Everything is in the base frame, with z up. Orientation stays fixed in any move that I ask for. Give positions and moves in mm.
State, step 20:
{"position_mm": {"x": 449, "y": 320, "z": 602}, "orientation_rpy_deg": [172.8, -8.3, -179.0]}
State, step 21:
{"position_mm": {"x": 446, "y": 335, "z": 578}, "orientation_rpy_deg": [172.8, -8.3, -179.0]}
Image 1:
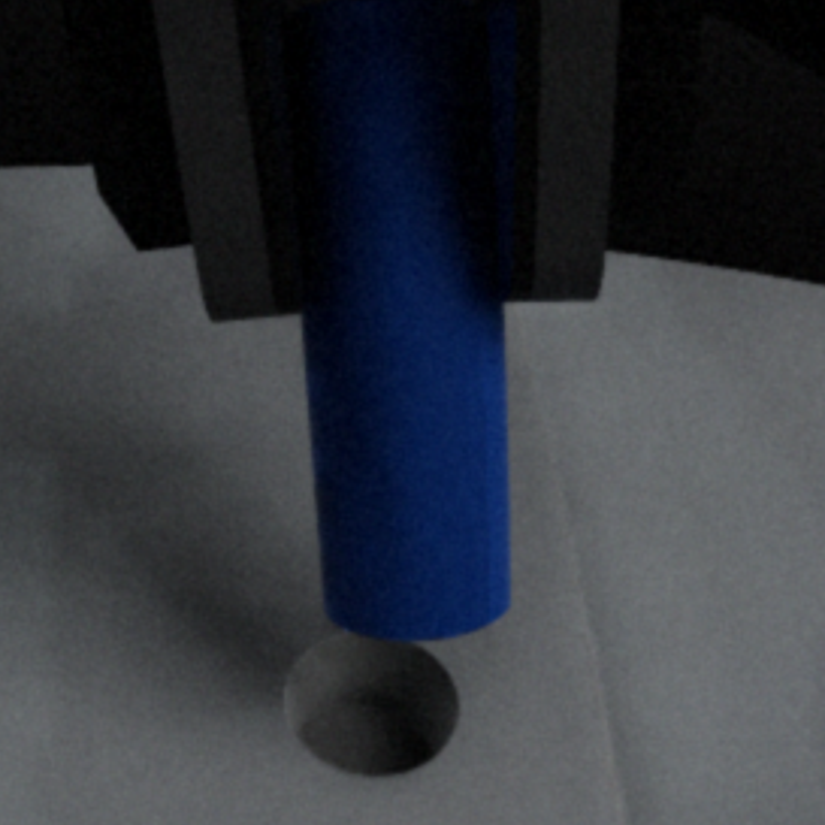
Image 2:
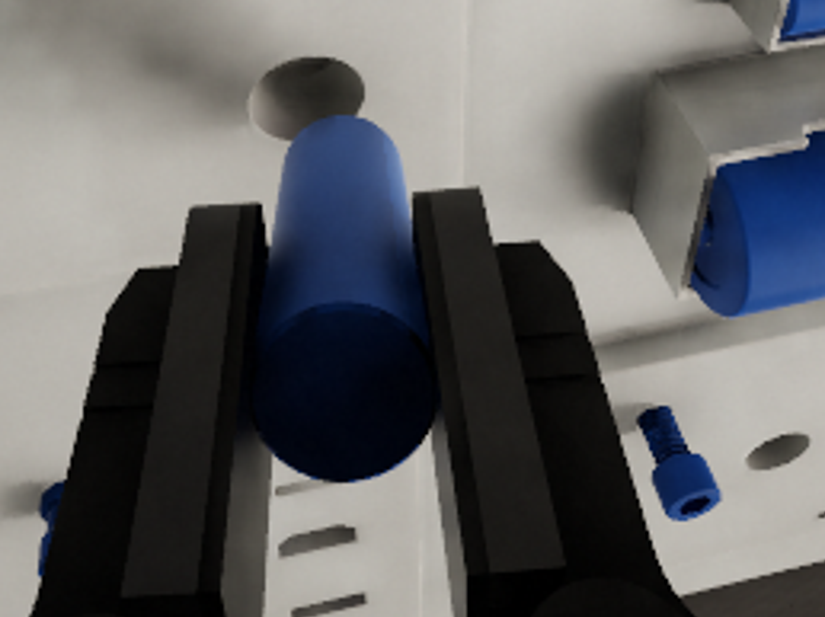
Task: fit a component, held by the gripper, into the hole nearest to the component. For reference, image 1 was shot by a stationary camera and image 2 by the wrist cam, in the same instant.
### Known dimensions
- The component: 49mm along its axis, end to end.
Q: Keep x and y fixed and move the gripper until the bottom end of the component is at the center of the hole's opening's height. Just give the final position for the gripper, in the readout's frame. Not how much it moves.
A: {"x": 446, "y": 335, "z": 564}

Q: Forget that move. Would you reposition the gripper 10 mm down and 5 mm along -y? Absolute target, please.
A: {"x": 446, "y": 330, "z": 568}
